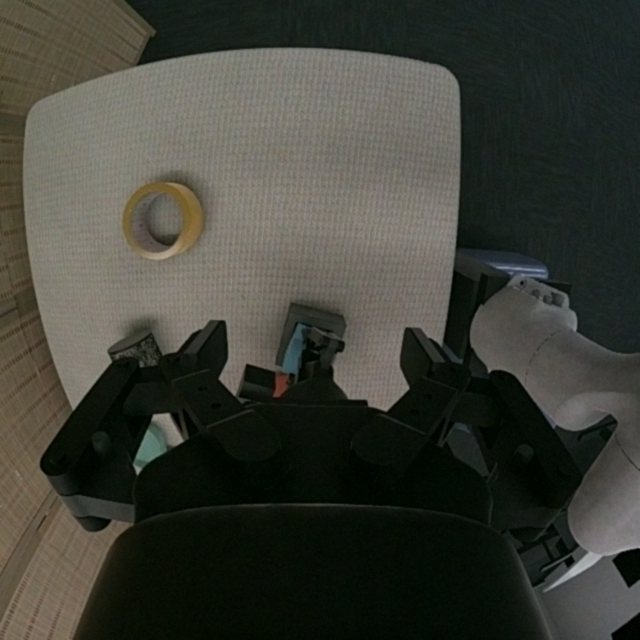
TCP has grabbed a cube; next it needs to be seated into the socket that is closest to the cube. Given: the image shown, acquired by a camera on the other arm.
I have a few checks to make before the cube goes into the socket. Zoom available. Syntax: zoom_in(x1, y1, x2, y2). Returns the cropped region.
zoom_in(260, 290, 360, 390)
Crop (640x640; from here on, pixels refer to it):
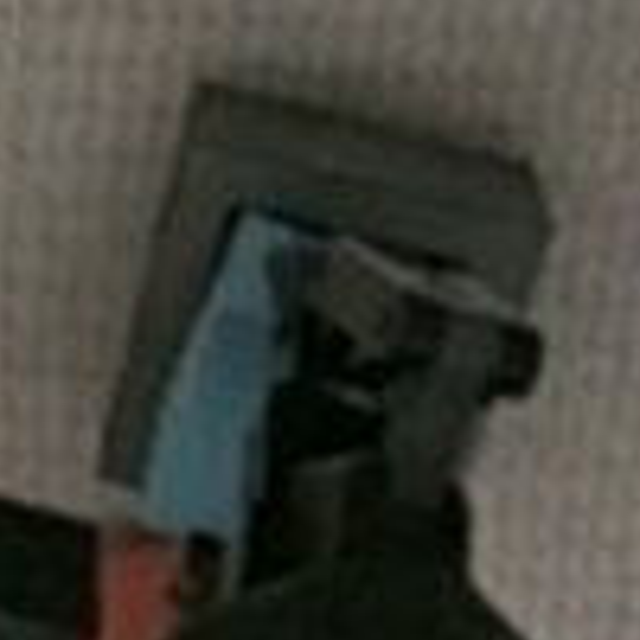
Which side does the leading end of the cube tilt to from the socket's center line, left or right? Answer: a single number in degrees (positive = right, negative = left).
4
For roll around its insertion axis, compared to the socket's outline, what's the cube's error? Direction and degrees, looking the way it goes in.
Clockwise 6°
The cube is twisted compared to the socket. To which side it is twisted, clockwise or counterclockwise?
Clockwise
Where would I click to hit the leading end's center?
[311, 352]
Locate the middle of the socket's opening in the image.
[317, 343]
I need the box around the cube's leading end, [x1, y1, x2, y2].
[163, 210, 464, 486]
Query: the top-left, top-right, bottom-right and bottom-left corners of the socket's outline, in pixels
[228, 202], [472, 263], [401, 474], [167, 419]
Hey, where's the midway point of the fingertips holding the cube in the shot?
[271, 384]
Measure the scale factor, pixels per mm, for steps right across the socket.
4.6
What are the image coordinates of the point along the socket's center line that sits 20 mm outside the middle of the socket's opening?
[319, 385]
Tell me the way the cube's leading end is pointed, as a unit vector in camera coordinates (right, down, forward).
[0.03, -0.35, 0.94]
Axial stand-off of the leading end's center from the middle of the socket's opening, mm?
Unclear at this size: roughly 0 to 41 mm. A closer look would help.
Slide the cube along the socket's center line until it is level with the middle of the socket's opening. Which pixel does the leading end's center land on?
[311, 342]
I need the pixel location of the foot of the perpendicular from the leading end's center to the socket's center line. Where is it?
[317, 352]
